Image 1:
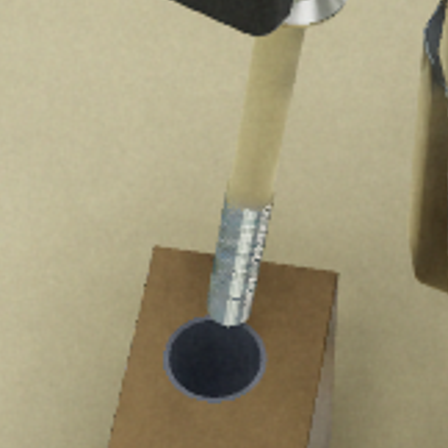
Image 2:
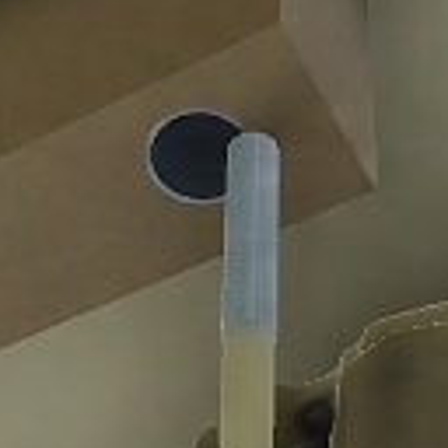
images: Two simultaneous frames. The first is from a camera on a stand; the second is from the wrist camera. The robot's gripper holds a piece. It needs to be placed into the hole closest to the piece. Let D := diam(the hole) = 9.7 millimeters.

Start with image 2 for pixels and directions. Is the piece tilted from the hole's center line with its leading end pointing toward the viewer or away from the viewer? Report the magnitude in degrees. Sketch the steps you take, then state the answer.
If it were straight, the piece would be seen about 33° from end-on
It's seen about 41° from end-on
Its rear end leans 41 - 33 = 8° away from the viewer, so its leading end points toward the viewer
Answer: toward, 8 deg
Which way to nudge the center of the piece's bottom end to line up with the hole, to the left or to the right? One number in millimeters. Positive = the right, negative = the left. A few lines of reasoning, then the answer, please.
Leading end at (253, 147), hole at (201, 157)
Gap along the axis ≈ 1.4 mm
Pushed straight in, it lands at (253, 138)
Its miss has a component of 51.0 px to the right
Scale that way ≈ 10.52 px/mm
Offset = 51.0 / 10.52 = 4.8 mm
Answer: -4.8
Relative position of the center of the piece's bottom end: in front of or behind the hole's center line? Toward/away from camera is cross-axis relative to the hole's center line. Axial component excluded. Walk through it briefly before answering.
Image 2: leading end at (253, 147), hole at (201, 157)
Image 1: leading end at (228, 309), hole at (215, 358)
Let g be the gap along the axis, d the offset away from image 2's camera, and s the offset to the right in image 2
s ≈ 4.8 mm
In image 2 it looks -1.4 mm out along the axis: 0.56 g + 0.83 d - 0.02 s = -1.4
In image 1 it looks 5.2 mm out along the axis: 0.52 g - 0.59 d + 0.61 s = 5.2
Solving: g = 1.5 mm, d = -2.6 mm
Answer: in front
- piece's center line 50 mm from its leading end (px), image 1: (279, 36)
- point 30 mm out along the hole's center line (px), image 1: (209, 192)
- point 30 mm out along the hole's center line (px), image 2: (183, 366)
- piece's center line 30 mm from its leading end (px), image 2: (247, 391)
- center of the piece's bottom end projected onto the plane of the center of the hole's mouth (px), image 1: (228, 316)
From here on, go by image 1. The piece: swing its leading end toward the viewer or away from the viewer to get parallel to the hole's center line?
toward
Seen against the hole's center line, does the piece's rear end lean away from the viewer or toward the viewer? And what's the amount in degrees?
toward, 4 deg
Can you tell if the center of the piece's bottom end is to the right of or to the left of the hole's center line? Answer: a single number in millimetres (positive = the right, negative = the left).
1.6
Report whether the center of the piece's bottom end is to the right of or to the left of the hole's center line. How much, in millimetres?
right, 1.6 mm
